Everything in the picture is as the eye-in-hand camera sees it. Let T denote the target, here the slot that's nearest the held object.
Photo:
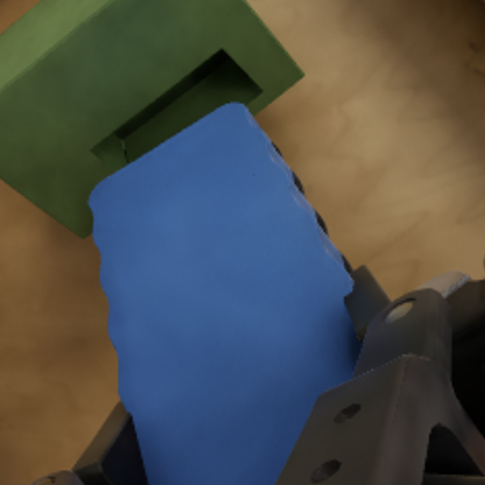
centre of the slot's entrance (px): (177, 121)
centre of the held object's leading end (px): (181, 165)
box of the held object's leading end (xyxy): [93, 97, 266, 225]
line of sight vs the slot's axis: 37°
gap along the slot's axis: 2.11 cm
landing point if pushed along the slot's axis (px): (166, 125)

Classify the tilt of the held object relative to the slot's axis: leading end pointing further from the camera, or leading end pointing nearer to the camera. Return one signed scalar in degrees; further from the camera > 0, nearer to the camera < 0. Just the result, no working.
2

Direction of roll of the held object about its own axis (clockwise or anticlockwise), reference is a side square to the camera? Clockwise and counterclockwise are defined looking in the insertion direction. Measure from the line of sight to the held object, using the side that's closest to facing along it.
anticlockwise

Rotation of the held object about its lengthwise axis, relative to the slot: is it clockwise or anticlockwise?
clockwise

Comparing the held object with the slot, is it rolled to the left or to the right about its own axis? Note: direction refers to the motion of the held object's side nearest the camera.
right

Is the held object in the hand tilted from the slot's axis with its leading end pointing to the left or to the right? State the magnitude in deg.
right, 1°
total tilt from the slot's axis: 2°
